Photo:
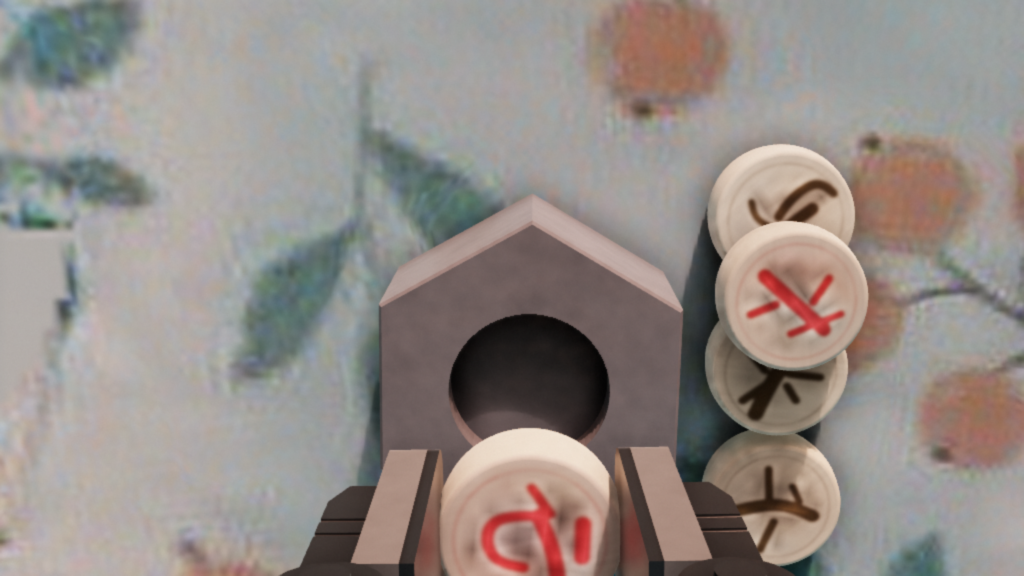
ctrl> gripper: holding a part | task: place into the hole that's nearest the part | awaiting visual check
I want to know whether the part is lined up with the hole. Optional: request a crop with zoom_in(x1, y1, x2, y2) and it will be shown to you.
zoom_in(310, 176, 710, 576)
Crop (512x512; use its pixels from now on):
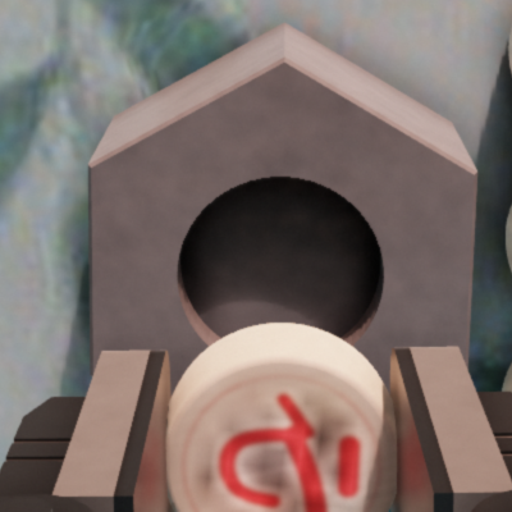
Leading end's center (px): (280,427)
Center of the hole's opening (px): (280,276)
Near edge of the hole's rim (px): (281,176)
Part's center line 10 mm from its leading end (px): (281,467)
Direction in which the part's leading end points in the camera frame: [0.01, -0.23, 0.97]
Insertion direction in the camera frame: [0.02, -0.22, 0.97]
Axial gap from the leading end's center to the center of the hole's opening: 30.1 mm
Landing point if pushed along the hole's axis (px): (281,330)
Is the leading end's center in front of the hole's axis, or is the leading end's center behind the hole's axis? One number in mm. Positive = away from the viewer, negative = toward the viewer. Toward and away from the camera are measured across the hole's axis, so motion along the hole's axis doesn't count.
7.2
